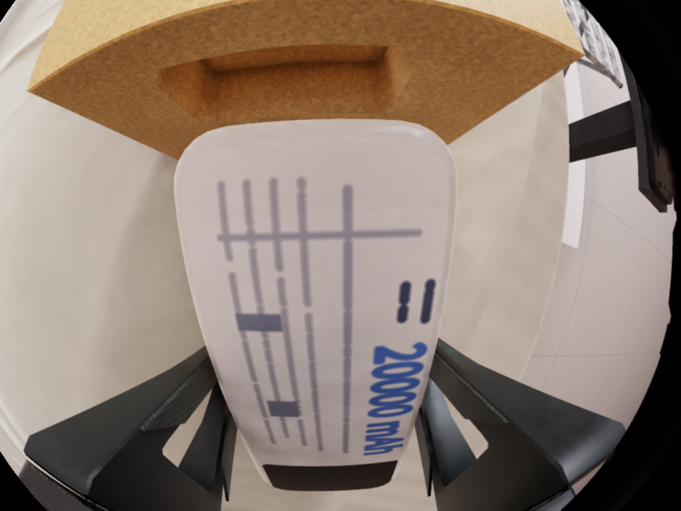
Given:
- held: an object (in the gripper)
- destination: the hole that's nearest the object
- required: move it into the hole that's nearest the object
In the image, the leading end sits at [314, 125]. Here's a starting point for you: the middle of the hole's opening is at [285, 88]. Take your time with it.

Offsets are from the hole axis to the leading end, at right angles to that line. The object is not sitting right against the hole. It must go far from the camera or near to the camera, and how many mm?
Far from the camera, by 4.5 mm.
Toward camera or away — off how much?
4.5 mm toward the camera.
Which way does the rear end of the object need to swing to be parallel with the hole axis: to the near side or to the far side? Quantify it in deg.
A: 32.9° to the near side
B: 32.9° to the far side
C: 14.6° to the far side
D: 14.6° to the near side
D
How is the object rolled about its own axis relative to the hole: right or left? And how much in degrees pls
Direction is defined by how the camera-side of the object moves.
0.3° left
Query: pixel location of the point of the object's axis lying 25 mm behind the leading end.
[316, 218]
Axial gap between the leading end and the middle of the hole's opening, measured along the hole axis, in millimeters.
14.0 mm
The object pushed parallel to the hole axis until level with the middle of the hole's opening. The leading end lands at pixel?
[313, 80]
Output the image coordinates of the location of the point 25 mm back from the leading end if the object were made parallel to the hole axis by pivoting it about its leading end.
[316, 220]
